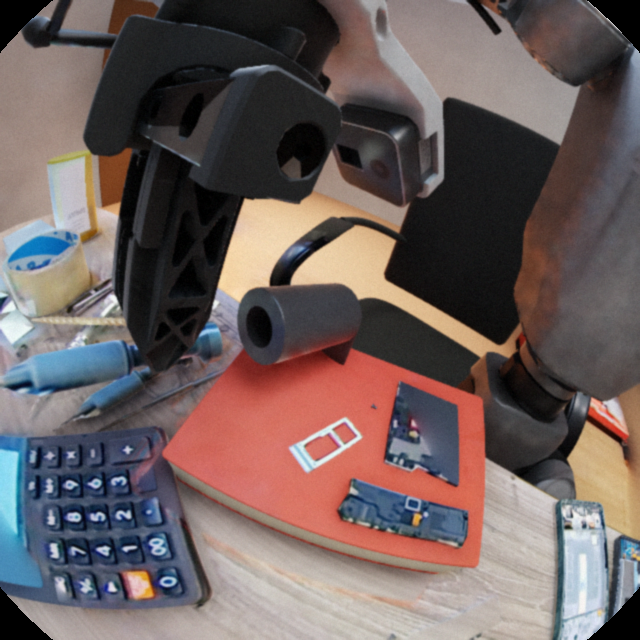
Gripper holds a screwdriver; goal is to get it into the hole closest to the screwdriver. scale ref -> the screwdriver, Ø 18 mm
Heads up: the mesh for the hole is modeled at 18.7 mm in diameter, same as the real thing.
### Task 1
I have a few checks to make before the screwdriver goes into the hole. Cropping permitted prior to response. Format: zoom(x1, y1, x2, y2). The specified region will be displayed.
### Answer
zoom(50, 220, 300, 470)
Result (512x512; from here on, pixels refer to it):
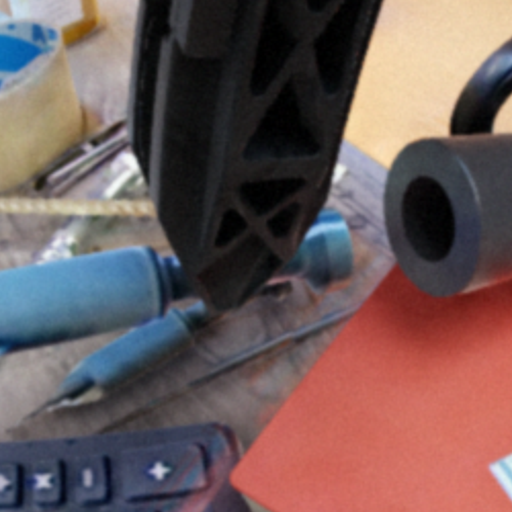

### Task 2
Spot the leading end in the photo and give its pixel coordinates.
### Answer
(335, 247)

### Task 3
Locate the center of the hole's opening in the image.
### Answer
(426, 219)

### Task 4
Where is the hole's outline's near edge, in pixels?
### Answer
(454, 213)

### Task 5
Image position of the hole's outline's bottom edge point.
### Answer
(435, 262)

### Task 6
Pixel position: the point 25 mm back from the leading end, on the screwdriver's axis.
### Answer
(221, 269)

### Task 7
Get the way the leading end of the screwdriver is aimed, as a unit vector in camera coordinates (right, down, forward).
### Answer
[0.69, -0.13, 0.71]

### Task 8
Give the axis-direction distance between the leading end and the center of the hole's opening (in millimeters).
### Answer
18

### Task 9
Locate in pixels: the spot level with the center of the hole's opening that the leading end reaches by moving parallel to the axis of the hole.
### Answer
(403, 234)

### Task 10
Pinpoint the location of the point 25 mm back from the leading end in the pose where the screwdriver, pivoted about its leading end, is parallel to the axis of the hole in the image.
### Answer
(223, 269)

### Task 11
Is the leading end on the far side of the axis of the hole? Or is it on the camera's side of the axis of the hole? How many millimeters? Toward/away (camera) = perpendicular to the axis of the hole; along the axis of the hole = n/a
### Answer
10 mm to the far side

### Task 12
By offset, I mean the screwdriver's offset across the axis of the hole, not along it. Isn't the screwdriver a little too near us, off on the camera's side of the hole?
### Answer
No

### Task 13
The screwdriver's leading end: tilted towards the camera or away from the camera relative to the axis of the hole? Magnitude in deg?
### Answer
3 deg towards

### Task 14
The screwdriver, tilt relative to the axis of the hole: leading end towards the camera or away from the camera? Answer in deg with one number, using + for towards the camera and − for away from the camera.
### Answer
+3
